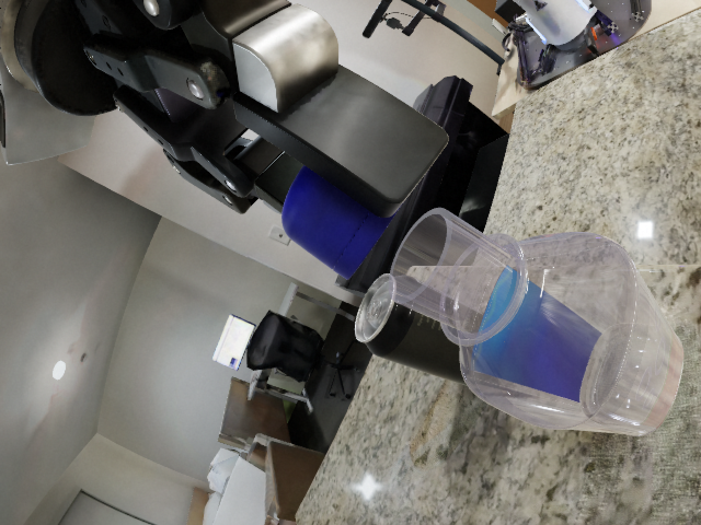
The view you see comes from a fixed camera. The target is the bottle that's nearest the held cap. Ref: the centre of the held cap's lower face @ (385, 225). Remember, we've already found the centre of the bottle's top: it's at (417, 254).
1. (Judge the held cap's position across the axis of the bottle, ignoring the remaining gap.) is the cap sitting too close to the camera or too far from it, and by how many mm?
too far from the camera, 1.1 mm
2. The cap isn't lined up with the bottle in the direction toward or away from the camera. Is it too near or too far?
Too far
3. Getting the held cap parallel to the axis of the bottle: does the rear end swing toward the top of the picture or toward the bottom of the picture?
Down
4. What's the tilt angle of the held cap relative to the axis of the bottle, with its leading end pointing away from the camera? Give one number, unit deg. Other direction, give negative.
-15
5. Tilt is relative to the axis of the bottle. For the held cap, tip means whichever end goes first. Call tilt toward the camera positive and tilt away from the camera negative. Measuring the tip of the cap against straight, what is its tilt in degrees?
+15°
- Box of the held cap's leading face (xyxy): [348, 170, 422, 280]
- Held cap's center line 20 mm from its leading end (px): (313, 178)
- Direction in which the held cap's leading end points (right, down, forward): [0.83, 0.56, 0.01]
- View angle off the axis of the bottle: 65 degrees
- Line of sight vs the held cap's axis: 88 degrees
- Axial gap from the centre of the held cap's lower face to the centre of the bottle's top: 10.2 mm
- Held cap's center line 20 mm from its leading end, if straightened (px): (306, 184)
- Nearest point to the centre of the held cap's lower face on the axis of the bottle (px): (381, 235)
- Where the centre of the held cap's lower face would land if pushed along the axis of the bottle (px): (420, 244)
